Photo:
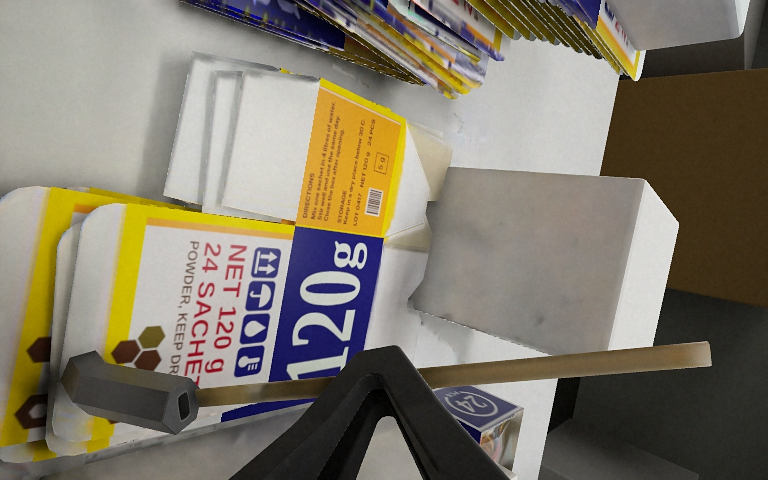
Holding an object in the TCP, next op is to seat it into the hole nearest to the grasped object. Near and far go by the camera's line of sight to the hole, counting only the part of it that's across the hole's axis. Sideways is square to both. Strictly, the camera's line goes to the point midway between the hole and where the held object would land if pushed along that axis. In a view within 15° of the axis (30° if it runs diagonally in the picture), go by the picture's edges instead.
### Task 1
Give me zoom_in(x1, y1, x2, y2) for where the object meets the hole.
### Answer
zoom_in(150, 340, 260, 450)
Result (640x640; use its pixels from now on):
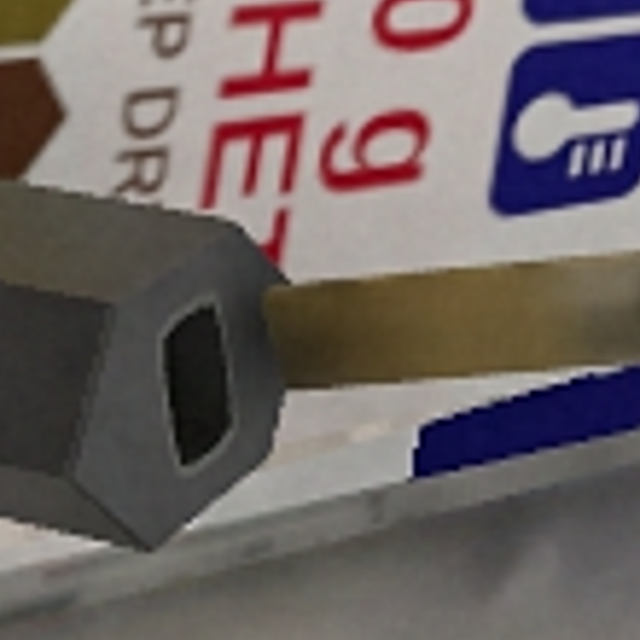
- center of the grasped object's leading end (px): (283, 338)
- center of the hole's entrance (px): (197, 384)
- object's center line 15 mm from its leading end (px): (510, 318)
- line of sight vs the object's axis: 51°
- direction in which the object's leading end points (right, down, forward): [-0.96, 0.16, 0.24]
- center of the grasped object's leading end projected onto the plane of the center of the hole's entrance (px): (252, 332)

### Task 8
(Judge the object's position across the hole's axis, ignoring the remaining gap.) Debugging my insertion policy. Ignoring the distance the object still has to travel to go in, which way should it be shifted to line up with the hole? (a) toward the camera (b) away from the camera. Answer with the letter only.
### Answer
a

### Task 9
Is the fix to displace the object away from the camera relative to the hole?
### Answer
No

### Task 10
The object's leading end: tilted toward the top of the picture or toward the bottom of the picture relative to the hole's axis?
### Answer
down
